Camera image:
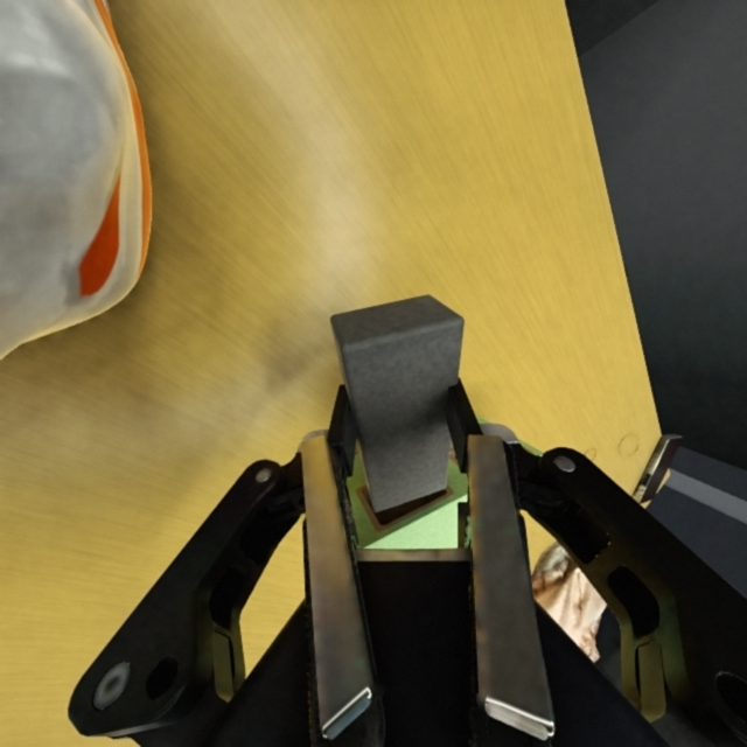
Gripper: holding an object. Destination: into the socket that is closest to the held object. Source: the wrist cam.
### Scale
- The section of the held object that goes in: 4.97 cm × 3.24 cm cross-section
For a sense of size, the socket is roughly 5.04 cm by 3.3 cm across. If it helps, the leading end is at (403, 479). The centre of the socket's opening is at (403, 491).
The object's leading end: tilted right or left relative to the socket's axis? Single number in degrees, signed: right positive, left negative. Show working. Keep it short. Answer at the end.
Leading end at (403, 479)
50 mm back along its center line: (399, 430)
If it were straight, that would be at (397, 416)
The difference has a component of 0.0 px left
At about 1.68 px/mm, that's 0.0 / 1.68 = 0.0 mm
Its tail end leans asin(0.0 / 50) = 0° that way
=> 0
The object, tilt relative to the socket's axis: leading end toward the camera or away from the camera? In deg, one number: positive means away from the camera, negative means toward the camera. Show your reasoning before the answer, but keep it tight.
Leading end at (403, 479)
50 mm back along its center line: (399, 430)
If it were straight, that would be at (397, 416)
The difference has a component of 11.7 px toward the camera
At about 0.91 px/mm, that's 11.7 / 0.91 = 12.9 mm
Its tail end leans asin(12.9 / 50) = 15° that way, so its leading end points away from the camera
=> 15
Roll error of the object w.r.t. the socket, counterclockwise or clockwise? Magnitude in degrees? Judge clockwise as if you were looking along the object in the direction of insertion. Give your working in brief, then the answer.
Across its leading end, its midline runs from (368, 491) to (436, 469)
Matched to the socket, that would run from (371, 497) to (432, 463)
So it's rolled about 11° clockwise
=> 11 degrees clockwise
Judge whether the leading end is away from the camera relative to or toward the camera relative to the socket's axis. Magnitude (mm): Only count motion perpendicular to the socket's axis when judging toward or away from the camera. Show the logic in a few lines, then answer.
Leading end at (403, 479), socket at (403, 491)
Gap along the axis ≈ 7.5 mm
Pushed straight in, it lands at (403, 488)
Its miss has a component of 3.1 px away from the camera
Scale that way ≈ 1.13 px/mm
Offset = 3.1 / 1.13 = 2.7 mm
=> 2.7 mm away
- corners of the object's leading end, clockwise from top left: (363, 471), (426, 451), (447, 489), (375, 514)
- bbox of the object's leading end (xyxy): [363, 451, 447, 514]
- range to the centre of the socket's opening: 19.7 cm
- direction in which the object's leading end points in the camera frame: [0.11, 0.80, 0.58]
